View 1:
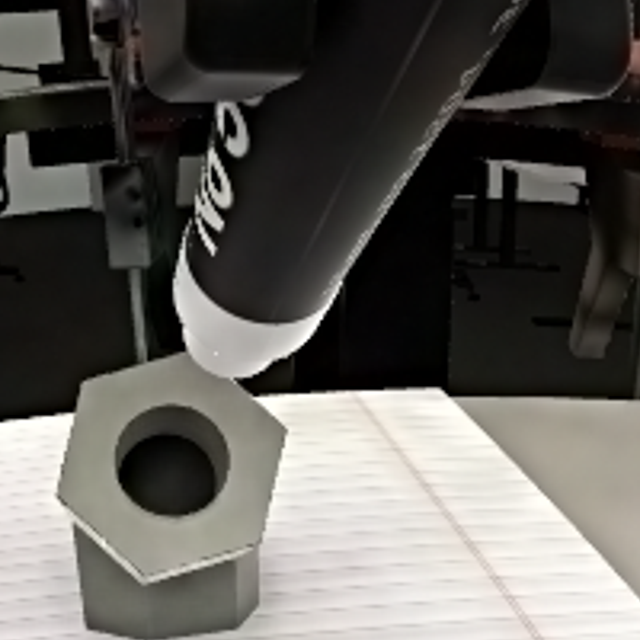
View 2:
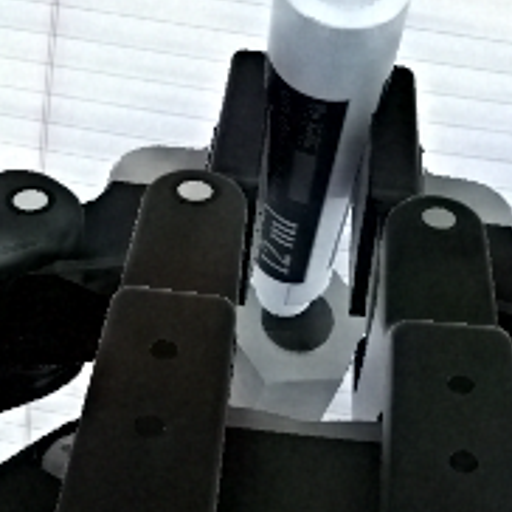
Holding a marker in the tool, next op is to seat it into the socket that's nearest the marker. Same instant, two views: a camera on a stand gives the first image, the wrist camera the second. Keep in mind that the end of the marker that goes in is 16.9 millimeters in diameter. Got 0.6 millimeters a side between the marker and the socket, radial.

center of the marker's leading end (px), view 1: (231, 334)
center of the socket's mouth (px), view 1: (172, 460)
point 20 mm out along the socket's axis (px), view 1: (177, 438)
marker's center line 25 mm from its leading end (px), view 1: (267, 247)
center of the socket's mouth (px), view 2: (297, 318)
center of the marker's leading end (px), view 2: (285, 289)
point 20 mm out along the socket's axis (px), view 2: (311, 281)
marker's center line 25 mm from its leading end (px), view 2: (294, 240)
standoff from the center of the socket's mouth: 34.0 mm
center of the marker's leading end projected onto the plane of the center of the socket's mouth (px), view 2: (263, 353)
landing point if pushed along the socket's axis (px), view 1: (211, 391)
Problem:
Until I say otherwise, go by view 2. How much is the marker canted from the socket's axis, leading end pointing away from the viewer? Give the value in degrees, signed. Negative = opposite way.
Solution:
6
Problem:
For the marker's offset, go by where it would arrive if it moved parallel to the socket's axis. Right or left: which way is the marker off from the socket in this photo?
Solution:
It's off to the left.
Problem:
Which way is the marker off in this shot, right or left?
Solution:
It's off to the left.
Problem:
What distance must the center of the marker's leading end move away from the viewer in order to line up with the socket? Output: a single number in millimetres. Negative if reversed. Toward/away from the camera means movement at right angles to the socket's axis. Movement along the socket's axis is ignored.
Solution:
11.9
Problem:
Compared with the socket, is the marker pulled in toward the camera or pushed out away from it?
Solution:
Pulled in
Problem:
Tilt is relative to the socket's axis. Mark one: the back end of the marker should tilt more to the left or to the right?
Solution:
right
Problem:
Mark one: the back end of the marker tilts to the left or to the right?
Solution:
left
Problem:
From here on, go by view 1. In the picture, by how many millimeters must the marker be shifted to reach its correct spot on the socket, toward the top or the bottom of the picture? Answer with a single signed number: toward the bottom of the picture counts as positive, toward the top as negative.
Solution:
+11.3 mm
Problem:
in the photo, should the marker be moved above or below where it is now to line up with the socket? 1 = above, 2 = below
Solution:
2
